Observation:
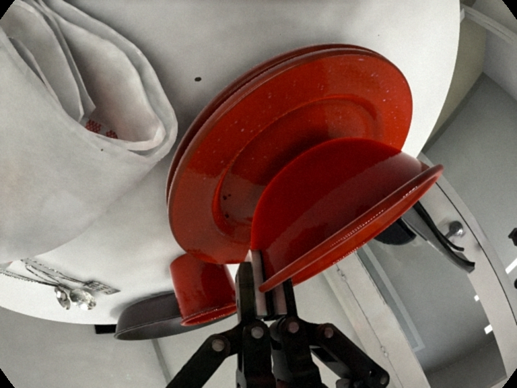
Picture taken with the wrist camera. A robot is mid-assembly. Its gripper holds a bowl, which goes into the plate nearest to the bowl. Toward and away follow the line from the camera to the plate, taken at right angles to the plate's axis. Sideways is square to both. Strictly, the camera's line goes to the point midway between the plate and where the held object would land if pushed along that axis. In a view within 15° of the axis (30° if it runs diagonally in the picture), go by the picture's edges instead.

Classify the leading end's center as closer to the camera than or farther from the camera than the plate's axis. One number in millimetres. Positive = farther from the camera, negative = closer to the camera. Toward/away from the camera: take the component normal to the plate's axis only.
-25.7
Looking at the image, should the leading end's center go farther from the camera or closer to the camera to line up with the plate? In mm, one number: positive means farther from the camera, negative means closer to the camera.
25.7
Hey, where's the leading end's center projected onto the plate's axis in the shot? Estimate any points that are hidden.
(323, 189)
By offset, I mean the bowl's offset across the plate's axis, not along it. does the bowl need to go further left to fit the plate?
no
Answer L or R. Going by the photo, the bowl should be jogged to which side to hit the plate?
R
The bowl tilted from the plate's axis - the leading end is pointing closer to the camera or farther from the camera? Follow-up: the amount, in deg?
3.7 degrees closer
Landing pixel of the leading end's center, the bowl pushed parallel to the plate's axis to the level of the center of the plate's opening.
(309, 179)
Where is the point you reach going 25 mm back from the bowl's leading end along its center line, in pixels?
(328, 206)
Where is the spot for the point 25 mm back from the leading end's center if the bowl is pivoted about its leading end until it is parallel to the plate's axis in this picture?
(328, 206)
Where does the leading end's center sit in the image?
(311, 182)
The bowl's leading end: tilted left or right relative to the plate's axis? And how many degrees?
0.0 degrees
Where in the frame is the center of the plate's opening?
(321, 186)
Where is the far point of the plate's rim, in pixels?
(340, 215)
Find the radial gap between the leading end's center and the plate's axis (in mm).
26.2
